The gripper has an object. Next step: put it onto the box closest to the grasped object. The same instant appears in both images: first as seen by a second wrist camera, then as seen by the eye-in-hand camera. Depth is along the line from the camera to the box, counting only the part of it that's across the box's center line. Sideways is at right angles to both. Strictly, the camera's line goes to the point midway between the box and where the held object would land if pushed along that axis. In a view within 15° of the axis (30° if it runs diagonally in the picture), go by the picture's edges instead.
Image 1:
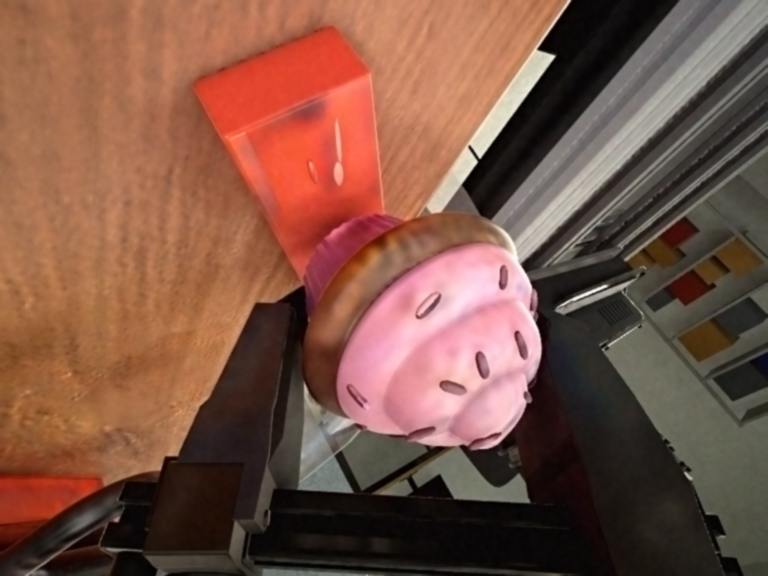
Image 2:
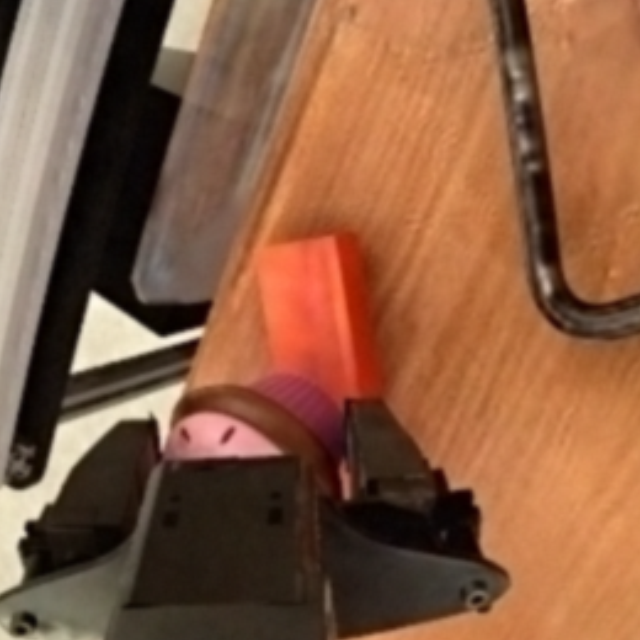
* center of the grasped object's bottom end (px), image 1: (357, 267)
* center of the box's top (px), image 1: (340, 239)
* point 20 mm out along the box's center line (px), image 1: (377, 301)
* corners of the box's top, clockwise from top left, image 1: (220, 139), (373, 69), (393, 284), (323, 322)
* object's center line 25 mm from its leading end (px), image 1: (416, 331)
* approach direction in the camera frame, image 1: [-0.50, -0.79, 0.36]
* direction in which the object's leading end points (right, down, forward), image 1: [-0.53, -0.57, 0.63]
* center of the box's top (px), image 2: (318, 398)
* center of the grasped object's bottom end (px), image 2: (301, 416)
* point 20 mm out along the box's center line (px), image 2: (282, 416)
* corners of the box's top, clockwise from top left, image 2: (251, 248), (334, 234), (383, 546), (300, 542)
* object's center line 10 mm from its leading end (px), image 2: (283, 437)
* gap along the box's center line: 11 mm
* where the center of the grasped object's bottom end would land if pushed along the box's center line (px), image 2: (319, 406)
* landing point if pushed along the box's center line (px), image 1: (338, 235)

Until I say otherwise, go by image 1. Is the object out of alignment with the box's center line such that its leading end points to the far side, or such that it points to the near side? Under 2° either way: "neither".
far side

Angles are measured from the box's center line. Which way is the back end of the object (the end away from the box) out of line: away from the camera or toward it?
Toward it

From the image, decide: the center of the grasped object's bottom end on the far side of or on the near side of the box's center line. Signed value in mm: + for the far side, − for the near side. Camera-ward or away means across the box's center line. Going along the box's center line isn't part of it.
-2

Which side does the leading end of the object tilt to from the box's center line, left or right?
left
